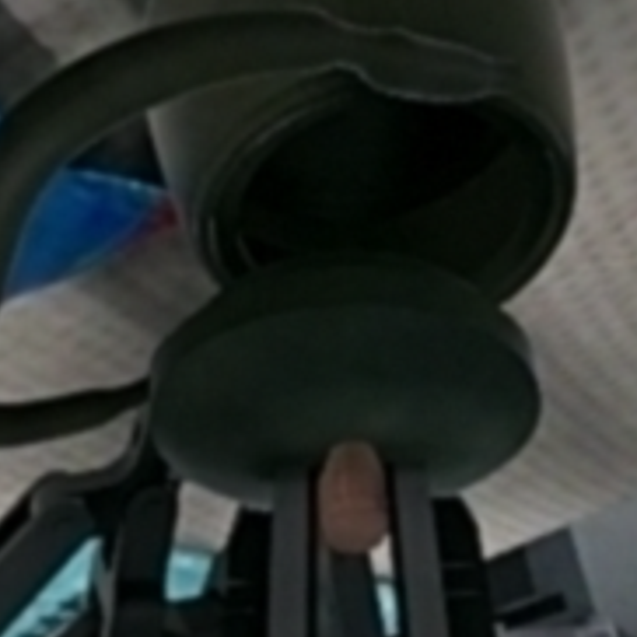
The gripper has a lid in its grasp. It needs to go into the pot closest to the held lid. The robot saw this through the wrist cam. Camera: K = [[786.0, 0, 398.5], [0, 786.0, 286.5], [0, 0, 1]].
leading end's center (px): [346, 357]
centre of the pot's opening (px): [390, 237]
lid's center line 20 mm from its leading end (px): [350, 456]
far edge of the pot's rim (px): [404, 341]
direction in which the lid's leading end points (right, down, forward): [-0.08, -0.75, 0.66]
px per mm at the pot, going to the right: 5.1
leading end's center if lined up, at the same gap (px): [410, 332]
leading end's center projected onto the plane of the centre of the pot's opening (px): [333, 262]
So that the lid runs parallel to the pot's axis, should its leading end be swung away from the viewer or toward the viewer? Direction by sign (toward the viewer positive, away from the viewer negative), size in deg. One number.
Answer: 1
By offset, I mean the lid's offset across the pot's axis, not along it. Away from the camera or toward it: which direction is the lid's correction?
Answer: Toward the camera.
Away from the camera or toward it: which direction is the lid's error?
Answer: Away from the camera.
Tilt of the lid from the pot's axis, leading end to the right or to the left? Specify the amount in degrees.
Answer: 5° right
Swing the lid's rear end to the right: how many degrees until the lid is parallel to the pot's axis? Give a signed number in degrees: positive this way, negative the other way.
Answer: 5
